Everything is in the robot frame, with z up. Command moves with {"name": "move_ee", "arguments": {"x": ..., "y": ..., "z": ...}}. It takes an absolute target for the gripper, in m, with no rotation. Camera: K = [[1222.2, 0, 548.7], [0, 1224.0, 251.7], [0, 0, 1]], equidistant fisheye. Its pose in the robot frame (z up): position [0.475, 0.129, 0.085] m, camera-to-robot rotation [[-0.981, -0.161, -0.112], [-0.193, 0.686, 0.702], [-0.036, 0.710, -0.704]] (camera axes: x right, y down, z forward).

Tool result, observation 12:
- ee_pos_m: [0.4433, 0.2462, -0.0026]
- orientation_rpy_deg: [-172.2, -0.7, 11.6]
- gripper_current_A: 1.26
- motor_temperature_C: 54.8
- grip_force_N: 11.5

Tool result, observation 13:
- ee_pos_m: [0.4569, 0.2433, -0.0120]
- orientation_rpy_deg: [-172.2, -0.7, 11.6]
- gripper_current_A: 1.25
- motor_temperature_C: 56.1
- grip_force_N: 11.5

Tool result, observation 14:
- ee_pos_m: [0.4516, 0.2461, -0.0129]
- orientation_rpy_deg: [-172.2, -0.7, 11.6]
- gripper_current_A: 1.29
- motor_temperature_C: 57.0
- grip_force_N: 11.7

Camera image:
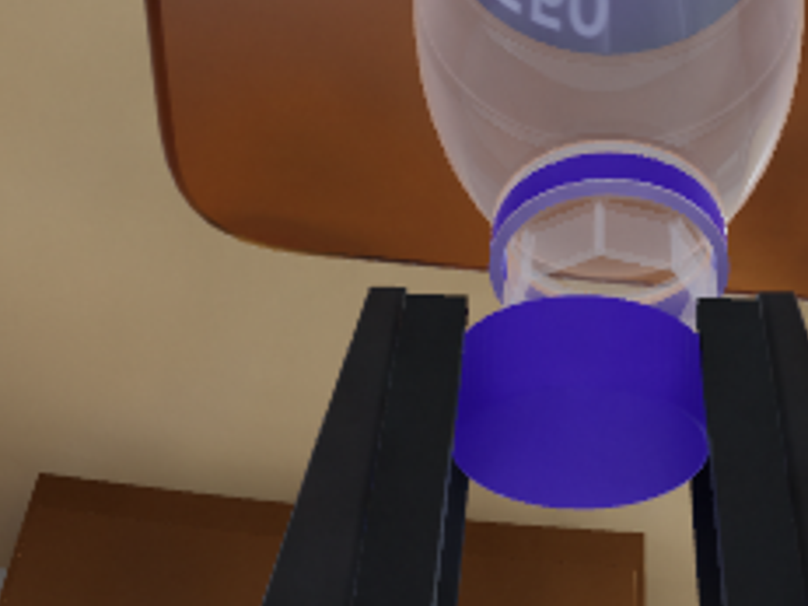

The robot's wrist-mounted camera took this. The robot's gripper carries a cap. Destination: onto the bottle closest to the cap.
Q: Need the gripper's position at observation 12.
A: [0.4433, 0.2462, -0.0026]
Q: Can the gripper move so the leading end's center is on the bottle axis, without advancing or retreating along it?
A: {"name": "move_ee", "arguments": {"x": 0.4490, "y": 0.2419, "z": -0.0129}}
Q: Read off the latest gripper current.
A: 1.29 A
